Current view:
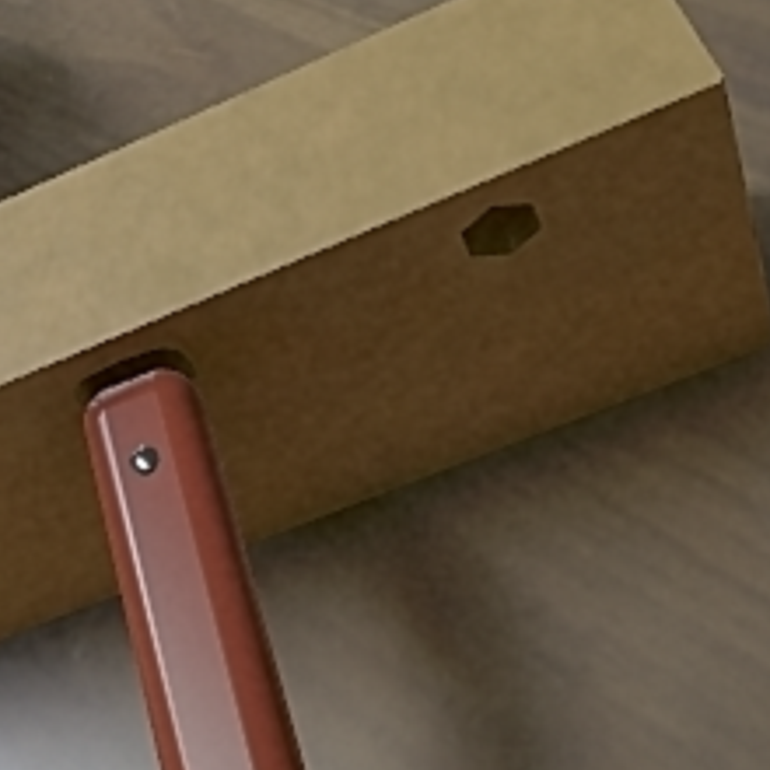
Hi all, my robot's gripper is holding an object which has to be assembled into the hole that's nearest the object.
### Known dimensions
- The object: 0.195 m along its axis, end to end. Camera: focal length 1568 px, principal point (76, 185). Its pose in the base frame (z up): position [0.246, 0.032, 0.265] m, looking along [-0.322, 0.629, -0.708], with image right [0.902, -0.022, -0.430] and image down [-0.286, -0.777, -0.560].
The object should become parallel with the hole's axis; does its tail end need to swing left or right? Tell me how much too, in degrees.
1° left
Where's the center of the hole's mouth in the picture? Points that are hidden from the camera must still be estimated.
(133, 382)
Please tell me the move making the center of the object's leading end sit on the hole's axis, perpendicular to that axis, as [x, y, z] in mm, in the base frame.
[-1.5, -0.2, -3.7]
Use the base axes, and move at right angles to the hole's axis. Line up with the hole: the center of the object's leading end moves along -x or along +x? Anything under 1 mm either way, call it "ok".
-x
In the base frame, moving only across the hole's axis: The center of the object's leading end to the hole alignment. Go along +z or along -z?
-z
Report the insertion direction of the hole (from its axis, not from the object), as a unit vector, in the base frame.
[-0.16, 0.99, 0.00]
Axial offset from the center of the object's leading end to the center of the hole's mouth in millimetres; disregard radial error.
3.6 mm
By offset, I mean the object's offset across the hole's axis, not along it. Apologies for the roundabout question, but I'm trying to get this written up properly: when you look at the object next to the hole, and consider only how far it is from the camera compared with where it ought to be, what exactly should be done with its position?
Move it farther from the camera
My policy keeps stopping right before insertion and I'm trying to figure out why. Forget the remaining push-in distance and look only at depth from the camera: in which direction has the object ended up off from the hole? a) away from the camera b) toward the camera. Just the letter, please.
b
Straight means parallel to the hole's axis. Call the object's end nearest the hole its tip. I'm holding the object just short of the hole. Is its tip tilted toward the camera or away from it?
Toward the camera.
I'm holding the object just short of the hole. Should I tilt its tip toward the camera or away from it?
Away from the camera.
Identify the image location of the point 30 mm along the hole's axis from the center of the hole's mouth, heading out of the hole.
(176, 563)
